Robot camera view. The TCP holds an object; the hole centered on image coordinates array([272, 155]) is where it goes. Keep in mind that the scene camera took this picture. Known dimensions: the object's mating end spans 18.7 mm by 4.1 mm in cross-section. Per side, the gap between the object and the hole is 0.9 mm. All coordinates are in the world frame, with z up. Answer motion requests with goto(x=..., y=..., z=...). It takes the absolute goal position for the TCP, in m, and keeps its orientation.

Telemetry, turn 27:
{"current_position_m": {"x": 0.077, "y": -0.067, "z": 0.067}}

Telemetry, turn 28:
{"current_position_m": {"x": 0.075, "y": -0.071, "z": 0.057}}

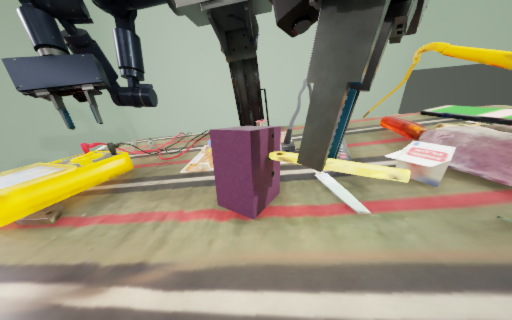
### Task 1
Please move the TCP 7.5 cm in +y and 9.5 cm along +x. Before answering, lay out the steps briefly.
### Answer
Now at {"x": 0.075, "y": -0.071, "z": 0.057}
Move by {"x": 0.095, "y": 0.075, "z": 0.000}
x: 0.075 + 0.095 = 0.170
y: -0.071 + 0.075 = 0.004
z: 0.057 + 0.000 = 0.057
=> goto(x=0.170, y=0.004, z=0.057)
